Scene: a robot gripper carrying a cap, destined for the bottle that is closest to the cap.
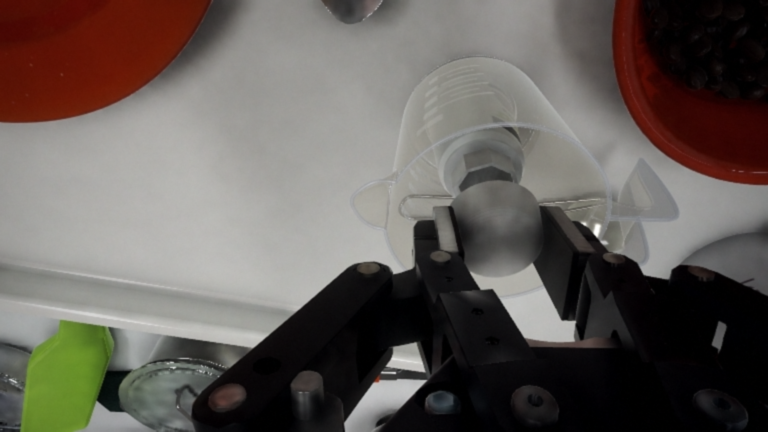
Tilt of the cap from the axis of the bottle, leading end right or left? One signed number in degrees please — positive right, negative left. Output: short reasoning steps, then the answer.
Leading end at (492,219)
10 mm back along its center line: (496,238)
If it were straight, that would be at (496,238)
The difference has a component of 0.3 px right
At about 3.13 px/mm, that's 0.3 / 3.13 = 0.1 mm
Its tail end leans asin(0.1 / 10) = 1° that way, so its leading end points left
Answer: -1
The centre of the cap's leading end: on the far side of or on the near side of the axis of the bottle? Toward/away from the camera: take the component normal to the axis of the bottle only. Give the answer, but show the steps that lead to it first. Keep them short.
Leading end at (492,219), bottle at (486,191)
Gap along the axis ≈ 26.3 mm
Pushed straight on, it lands at (482,177)
Its miss has a component of 14.3 px to the near side
Scale that way ≈ 2.1 px/mm
Offset = 14.3 / 2.1 = 6.8 mm
Answer: near side
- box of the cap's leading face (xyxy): [445, 180, 540, 254]
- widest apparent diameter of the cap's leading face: 96 px
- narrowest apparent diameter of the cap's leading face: 73 px
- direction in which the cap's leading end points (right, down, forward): [0.03, -0.61, 0.79]
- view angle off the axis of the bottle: 36°
